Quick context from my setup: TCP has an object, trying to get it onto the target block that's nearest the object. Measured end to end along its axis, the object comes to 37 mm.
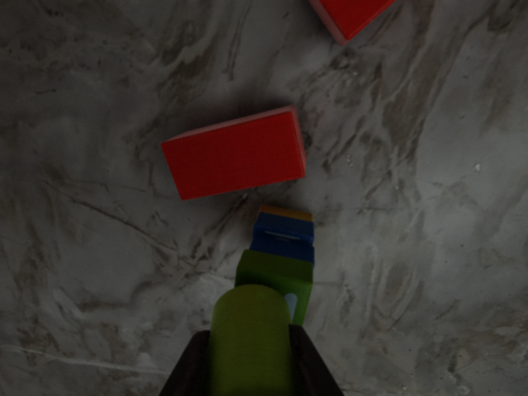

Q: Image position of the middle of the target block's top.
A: (269, 305)
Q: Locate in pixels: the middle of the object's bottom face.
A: (251, 314)
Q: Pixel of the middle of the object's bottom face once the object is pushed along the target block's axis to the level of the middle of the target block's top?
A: (253, 304)
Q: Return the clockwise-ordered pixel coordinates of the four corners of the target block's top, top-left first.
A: (235, 267), (313, 283), (299, 341), (229, 325)
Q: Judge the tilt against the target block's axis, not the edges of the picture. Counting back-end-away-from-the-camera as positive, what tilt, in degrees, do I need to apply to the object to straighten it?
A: 2.6 degrees
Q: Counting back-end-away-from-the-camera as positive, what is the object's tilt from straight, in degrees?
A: -2.6 degrees
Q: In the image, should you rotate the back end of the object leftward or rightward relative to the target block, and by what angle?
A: Leftward, 11.4°
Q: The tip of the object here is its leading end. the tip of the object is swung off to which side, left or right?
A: left
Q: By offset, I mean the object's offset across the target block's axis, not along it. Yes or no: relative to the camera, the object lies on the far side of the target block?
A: Yes
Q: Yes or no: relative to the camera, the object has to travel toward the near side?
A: Yes
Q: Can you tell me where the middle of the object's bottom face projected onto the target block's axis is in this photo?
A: (267, 316)
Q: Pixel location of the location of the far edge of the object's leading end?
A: (245, 342)
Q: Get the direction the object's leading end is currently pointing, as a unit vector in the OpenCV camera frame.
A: [-0.05, -0.37, 0.93]
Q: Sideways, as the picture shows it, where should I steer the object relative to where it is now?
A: Further right
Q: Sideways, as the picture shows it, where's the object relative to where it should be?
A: Too far left
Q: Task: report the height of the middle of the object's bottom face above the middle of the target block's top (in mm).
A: 5.2 mm
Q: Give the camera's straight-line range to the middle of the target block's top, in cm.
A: 12.0 cm
